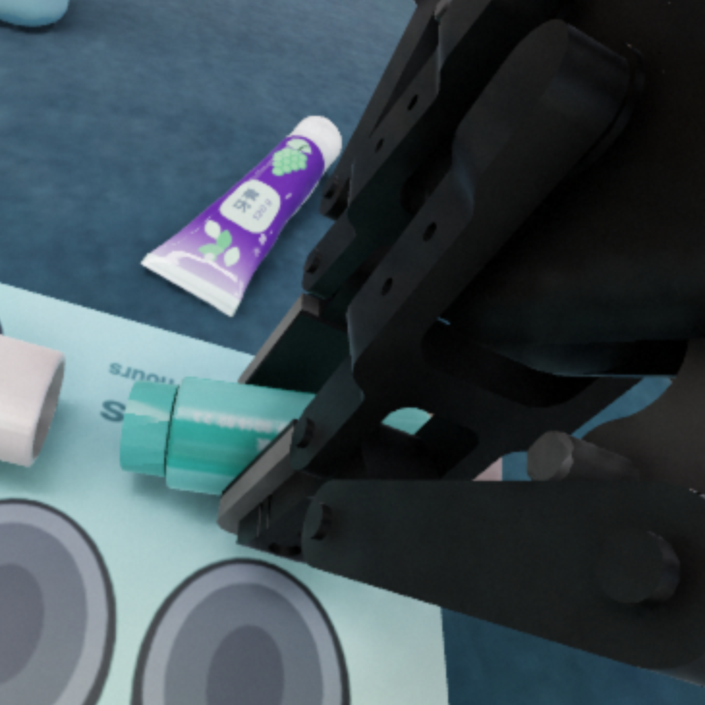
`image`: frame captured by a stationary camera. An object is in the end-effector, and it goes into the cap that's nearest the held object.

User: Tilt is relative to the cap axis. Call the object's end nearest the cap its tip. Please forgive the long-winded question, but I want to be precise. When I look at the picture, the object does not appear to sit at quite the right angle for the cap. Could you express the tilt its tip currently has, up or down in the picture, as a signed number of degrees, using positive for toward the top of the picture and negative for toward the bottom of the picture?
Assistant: -7°
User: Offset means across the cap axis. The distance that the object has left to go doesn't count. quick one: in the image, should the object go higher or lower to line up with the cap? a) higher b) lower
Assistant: b
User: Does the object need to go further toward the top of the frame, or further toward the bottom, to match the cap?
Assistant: Further toward the bottom
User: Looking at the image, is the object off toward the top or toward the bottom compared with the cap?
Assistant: It's off toward the top of the image.
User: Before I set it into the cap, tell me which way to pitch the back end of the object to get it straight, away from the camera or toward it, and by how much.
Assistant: Away from the camera by 10°
